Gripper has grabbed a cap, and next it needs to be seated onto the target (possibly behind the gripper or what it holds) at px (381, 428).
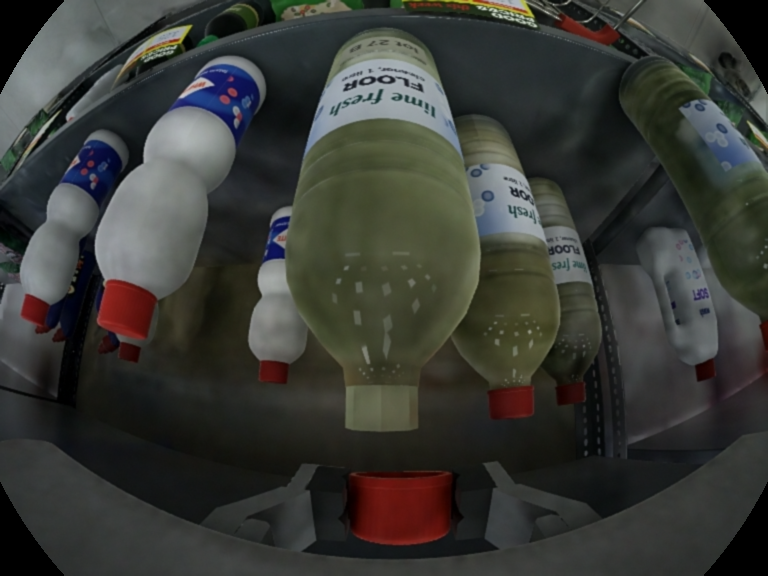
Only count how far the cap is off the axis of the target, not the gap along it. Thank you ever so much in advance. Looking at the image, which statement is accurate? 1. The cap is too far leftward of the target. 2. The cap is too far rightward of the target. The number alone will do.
2

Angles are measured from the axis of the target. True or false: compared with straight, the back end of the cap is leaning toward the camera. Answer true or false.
true

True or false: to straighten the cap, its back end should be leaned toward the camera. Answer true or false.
false

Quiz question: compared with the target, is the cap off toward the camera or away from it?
Toward it

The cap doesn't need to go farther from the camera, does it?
Yes, it does.

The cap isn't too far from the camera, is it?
No, it isn't.
